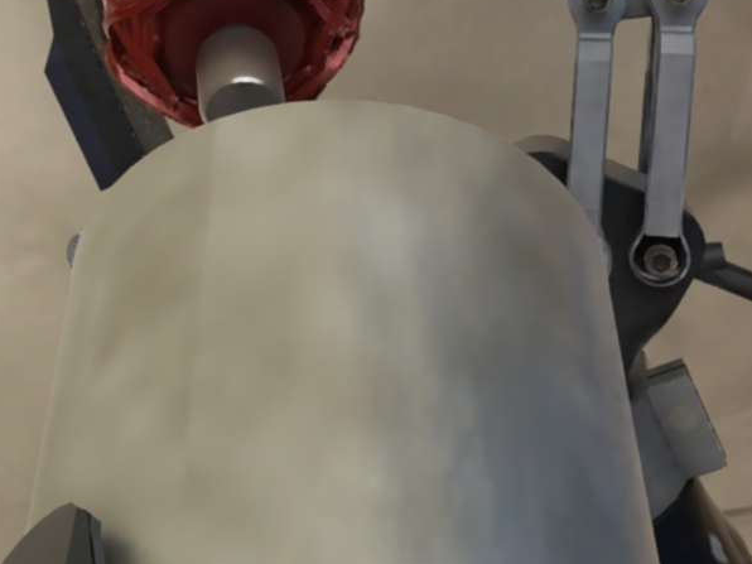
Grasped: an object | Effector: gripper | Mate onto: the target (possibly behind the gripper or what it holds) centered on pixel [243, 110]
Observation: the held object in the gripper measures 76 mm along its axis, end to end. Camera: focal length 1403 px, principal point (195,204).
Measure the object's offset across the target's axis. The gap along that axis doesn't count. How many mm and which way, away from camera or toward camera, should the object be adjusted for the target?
2.9 mm away from the camera.
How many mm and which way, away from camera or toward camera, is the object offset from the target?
2.9 mm toward the camera.
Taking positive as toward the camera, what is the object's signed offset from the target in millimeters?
+2.9 mm
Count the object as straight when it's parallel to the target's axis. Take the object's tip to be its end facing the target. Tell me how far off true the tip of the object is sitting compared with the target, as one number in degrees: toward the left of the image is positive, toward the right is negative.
-7°
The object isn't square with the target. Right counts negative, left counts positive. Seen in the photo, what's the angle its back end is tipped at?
7°
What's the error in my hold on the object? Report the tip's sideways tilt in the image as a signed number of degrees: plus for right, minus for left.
7°
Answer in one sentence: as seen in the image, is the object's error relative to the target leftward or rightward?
Its error is rightward.
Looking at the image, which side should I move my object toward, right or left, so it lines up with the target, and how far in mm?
Left, 7.8 mm
